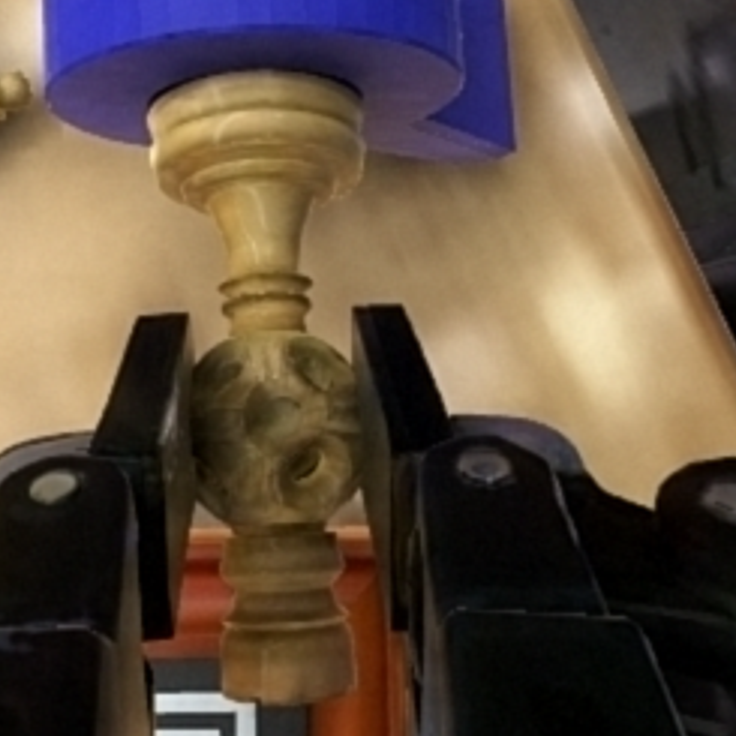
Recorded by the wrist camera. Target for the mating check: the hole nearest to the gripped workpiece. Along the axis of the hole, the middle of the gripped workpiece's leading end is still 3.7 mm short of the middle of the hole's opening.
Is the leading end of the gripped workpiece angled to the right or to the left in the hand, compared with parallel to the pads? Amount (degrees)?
0 degrees

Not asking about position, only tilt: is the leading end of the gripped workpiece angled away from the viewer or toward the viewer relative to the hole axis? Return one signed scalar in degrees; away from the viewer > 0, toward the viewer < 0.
+9

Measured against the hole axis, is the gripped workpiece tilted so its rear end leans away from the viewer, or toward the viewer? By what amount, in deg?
Toward, 9 degrees

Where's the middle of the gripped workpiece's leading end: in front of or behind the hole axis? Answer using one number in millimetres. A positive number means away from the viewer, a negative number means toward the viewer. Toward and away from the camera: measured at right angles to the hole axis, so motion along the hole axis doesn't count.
-4.2
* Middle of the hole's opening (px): (255, 104)
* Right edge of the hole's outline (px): (362, 99)
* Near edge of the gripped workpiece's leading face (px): (253, 70)
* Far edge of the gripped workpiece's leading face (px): (258, 161)
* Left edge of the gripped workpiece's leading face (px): (148, 126)
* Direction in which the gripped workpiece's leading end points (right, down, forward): [-0.05, -0.96, 0.28]
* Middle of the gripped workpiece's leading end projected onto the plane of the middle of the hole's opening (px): (255, 96)
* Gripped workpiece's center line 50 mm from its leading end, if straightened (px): (273, 475)
